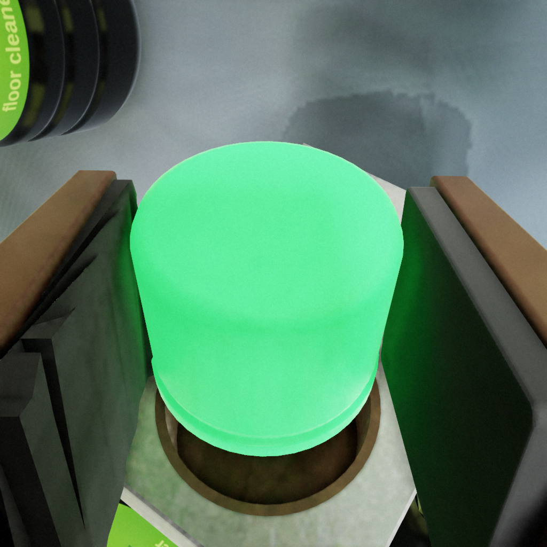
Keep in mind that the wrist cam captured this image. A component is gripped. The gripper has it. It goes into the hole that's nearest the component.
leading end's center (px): (265, 351)
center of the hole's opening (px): (268, 396)
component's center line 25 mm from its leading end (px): (267, 216)
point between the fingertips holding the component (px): (272, 277)
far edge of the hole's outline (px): (269, 309)
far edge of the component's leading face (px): (266, 269)
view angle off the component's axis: 34 deg
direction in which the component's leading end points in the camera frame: [-0.02, 0.66, 0.75]
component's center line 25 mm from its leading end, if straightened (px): (266, 233)
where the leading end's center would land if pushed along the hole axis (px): (264, 397)

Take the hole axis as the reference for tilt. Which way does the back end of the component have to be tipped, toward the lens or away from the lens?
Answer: Toward the lens

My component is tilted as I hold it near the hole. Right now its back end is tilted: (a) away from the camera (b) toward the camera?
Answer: a

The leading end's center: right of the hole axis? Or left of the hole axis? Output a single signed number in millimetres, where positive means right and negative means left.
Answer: -1
